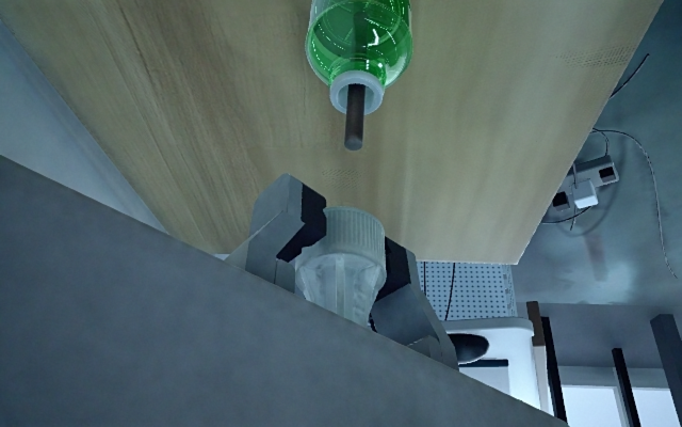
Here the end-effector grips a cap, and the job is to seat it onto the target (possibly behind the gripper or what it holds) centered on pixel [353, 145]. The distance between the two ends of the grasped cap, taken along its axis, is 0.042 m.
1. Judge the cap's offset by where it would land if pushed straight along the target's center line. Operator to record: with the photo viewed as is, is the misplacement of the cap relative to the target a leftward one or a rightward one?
Leftward
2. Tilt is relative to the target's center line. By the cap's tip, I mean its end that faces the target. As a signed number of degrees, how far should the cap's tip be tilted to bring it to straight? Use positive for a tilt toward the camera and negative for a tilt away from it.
+11°
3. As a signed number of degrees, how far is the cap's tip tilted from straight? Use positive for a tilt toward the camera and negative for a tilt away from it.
-11°
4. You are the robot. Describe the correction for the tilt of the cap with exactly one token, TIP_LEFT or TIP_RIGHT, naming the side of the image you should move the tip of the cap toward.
TIP_RIGHT
